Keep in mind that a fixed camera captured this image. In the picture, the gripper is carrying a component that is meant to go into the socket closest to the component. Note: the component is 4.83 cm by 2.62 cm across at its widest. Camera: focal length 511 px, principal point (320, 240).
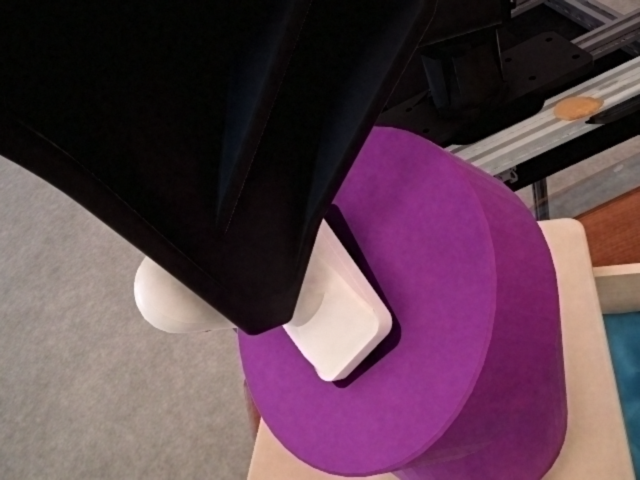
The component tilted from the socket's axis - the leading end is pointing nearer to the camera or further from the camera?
further

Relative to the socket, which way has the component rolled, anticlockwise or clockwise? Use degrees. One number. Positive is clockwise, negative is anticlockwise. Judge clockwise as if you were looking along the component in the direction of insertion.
-4

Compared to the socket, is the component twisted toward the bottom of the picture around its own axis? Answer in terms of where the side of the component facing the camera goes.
no

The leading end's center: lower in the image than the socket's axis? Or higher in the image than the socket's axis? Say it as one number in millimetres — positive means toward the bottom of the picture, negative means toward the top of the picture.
-1

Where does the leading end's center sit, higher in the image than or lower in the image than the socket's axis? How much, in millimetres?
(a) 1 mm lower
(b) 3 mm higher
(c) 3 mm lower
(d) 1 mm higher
d

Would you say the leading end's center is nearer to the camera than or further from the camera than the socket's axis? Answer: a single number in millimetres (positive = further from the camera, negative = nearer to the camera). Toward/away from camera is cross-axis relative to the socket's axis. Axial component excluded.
0

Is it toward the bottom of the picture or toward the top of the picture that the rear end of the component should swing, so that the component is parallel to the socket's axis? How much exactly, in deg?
up, 7°

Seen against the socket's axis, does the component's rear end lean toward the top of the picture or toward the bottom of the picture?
down

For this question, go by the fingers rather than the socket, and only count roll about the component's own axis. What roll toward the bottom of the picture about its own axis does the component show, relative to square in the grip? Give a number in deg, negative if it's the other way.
22

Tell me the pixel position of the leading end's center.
(323, 284)

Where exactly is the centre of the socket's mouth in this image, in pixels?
(335, 290)

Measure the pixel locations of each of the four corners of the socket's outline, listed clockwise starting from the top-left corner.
(333, 197), (407, 337), (337, 394), (281, 255)

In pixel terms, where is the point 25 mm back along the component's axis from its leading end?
(252, 285)

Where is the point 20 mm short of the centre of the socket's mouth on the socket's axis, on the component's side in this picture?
(281, 281)

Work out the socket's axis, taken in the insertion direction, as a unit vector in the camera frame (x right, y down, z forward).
[0.72, 0.18, 0.67]

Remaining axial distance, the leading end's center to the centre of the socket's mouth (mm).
5 mm

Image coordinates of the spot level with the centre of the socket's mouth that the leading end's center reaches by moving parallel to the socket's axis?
(336, 287)

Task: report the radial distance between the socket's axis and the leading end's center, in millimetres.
1 mm
